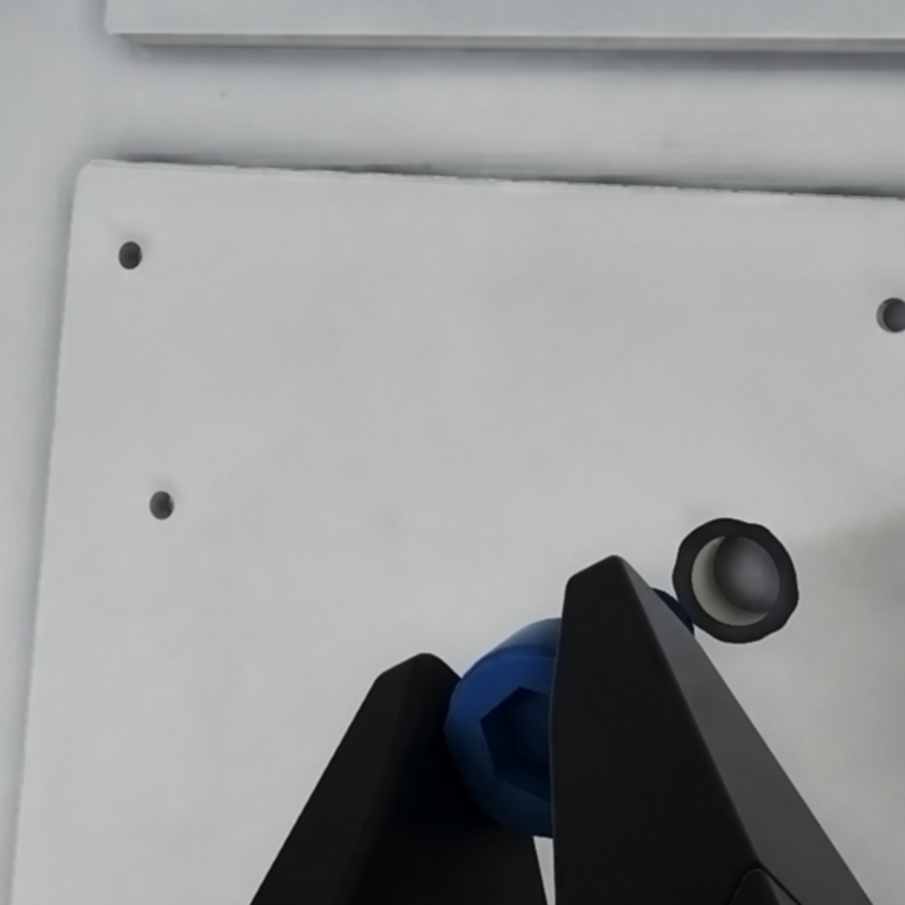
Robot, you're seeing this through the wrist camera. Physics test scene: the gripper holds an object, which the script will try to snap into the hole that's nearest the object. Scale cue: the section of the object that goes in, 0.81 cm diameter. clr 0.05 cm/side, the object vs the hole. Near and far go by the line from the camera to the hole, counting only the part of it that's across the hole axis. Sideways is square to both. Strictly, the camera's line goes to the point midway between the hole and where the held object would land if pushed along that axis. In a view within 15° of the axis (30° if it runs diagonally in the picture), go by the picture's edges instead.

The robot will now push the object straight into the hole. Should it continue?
No. Swing the object's back end 5.4° up in the image, pivoting on its leading end. Then push it straight in.
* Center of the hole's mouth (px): (734, 581)
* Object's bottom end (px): (646, 634)
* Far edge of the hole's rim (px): (695, 601)
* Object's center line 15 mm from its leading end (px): (593, 686)
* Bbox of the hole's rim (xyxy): [689, 535, 779, 626]
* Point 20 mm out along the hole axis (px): (680, 609)
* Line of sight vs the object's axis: 21.0°
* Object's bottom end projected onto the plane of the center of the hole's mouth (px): (737, 584)
